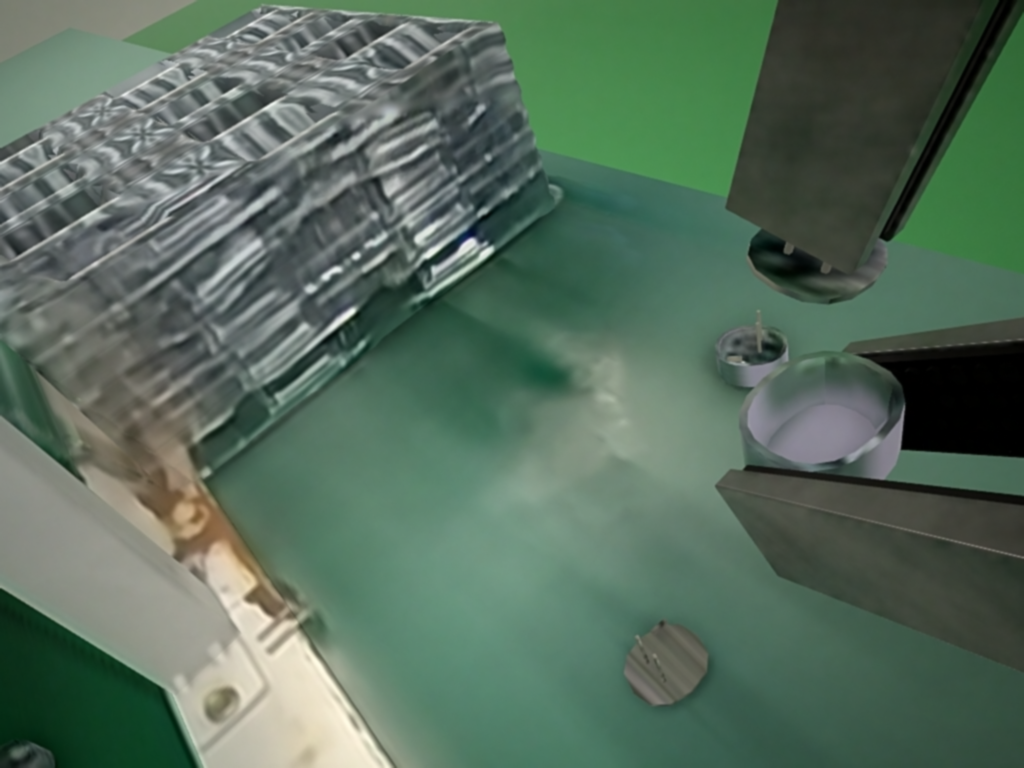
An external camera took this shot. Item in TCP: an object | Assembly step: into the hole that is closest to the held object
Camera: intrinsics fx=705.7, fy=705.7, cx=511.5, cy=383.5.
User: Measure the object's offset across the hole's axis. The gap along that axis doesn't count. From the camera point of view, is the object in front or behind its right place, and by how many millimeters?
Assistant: Behind, 16.3 mm
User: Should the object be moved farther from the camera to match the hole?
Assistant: No
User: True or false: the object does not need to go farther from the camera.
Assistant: True
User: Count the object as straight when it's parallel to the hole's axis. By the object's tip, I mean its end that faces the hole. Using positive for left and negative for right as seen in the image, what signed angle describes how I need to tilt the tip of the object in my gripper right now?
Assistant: -18°
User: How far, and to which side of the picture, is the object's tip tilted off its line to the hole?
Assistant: 18° to the left
